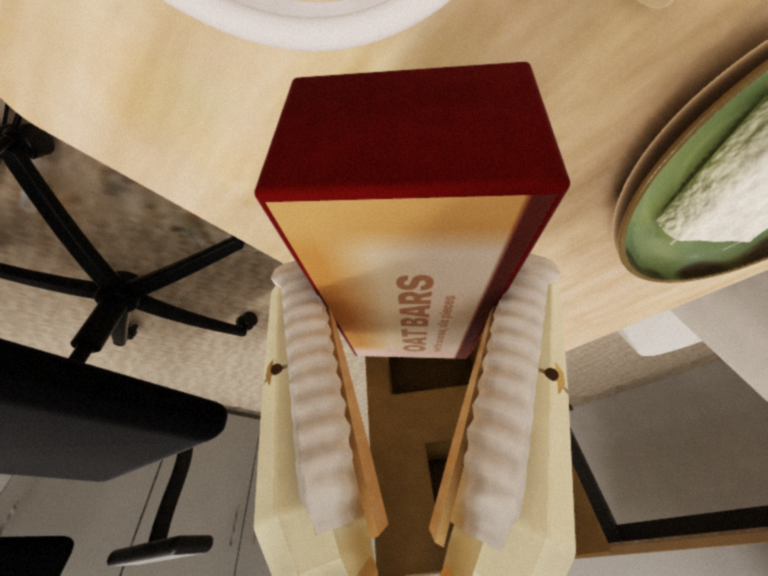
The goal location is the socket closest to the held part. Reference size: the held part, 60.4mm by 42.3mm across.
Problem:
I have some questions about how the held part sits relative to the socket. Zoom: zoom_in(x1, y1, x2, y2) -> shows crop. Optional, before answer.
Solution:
zoom_in(250, 0, 720, 470)
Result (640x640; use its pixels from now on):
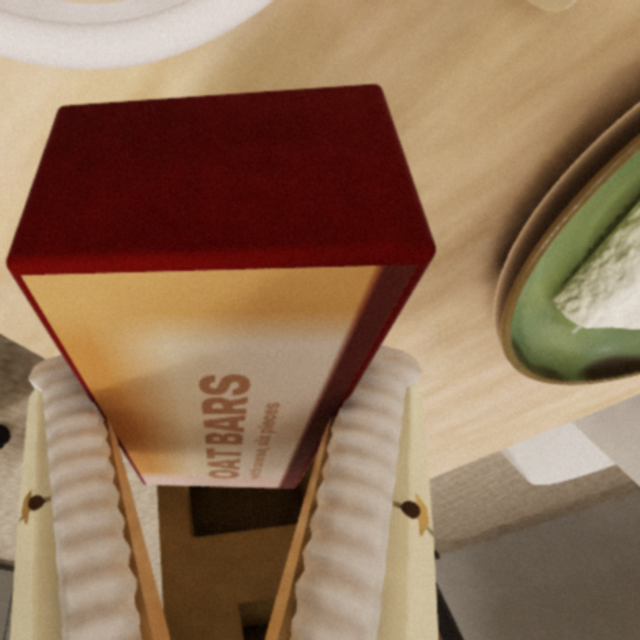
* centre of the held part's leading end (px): (218, 437)
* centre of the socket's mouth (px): (251, 483)
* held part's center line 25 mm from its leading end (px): (217, 411)
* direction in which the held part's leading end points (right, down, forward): [0.09, 0.47, 0.88]
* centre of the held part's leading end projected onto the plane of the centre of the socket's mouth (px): (221, 476)
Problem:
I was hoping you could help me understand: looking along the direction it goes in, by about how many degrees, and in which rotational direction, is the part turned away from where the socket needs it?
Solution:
9.2° clockwise
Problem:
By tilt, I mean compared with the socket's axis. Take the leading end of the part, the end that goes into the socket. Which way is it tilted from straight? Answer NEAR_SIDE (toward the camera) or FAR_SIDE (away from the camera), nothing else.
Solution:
FAR_SIDE
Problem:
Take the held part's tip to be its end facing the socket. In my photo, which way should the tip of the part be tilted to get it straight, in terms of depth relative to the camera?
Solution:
Toward the camera
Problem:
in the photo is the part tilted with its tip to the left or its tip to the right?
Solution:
left
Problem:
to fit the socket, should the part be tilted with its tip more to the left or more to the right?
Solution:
right
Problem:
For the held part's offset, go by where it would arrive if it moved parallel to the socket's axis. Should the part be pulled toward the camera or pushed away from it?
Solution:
pulled
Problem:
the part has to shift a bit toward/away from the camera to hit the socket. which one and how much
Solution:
toward, 4 mm
